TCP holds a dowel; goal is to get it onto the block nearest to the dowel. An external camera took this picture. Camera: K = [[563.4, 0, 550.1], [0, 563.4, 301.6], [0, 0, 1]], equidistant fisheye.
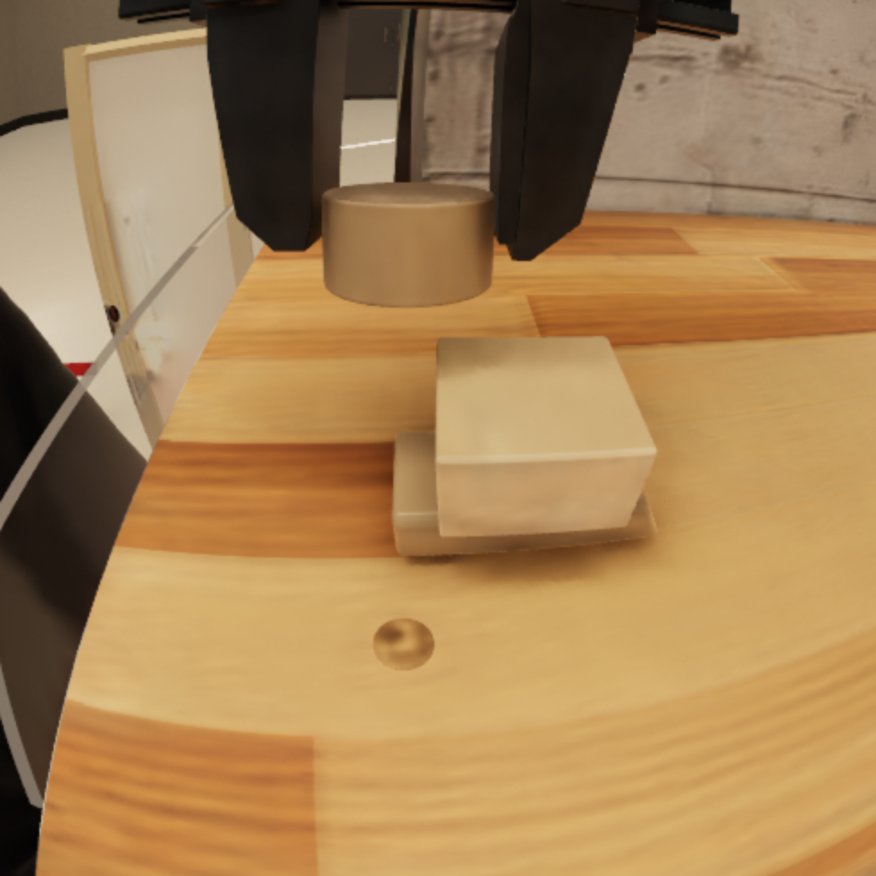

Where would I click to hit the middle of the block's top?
[535, 387]

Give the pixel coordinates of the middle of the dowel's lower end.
[407, 281]

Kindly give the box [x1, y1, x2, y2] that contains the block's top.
[433, 334, 661, 461]

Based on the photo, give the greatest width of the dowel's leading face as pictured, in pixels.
168

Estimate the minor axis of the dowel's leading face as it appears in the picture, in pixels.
48

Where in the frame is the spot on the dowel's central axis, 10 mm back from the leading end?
[408, 219]

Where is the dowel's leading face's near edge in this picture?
[397, 309]

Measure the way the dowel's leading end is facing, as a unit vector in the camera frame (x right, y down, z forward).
[-0.07, 0.95, 0.30]

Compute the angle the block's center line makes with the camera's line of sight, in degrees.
53.3

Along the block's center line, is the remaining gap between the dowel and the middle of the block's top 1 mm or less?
No

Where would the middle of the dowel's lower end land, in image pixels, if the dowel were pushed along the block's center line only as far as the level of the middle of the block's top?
[409, 331]

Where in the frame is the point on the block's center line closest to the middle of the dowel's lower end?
[540, 333]

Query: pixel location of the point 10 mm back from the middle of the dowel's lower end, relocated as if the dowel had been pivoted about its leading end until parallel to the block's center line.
[406, 222]

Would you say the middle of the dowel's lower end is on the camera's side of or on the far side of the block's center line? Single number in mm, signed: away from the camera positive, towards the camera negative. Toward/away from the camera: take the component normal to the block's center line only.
15

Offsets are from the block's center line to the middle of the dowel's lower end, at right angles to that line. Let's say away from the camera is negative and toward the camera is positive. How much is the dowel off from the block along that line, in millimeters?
-15 mm

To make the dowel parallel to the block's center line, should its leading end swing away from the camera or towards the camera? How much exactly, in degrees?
10.3° away

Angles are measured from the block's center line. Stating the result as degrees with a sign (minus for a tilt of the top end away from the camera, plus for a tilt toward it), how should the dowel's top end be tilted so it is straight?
+10.3°

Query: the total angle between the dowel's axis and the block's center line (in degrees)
10.3
